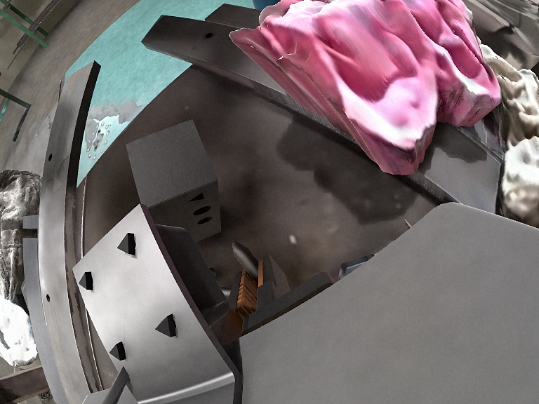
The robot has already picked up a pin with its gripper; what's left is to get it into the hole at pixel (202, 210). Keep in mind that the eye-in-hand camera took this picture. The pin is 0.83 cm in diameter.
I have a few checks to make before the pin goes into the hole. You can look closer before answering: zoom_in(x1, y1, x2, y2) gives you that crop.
zoom_in(180, 190, 280, 290)
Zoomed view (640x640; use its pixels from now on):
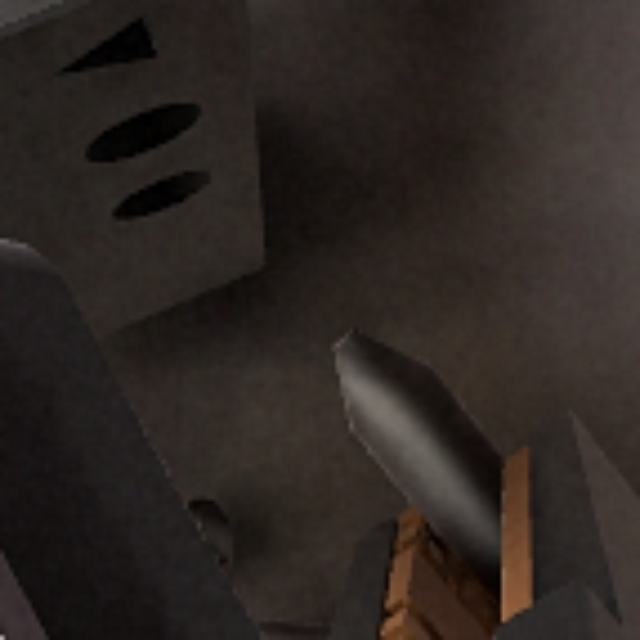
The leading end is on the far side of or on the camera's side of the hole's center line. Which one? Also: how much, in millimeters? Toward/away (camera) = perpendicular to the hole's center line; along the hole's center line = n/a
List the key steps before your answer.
Leading end at [345, 338], hole at [143, 133]
Gap along the axis ≈ 17.5 mm
Pushed straight in, it lands at [259, 146]
Its miss has a component of 58.1 px away from the camera
Scale that way ≈ 3.63 px/mm
Offset = 58.1 / 3.63 = 16.0 mm
So: far side, 16.0 mm
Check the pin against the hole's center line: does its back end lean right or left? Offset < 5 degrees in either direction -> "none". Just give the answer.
right
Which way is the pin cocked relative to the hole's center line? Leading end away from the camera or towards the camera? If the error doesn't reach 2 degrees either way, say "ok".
towards
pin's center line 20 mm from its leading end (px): [492, 523]
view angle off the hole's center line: 73 degrees
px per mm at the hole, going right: 13.6
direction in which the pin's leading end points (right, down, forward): [-0.58, -0.80, -0.15]
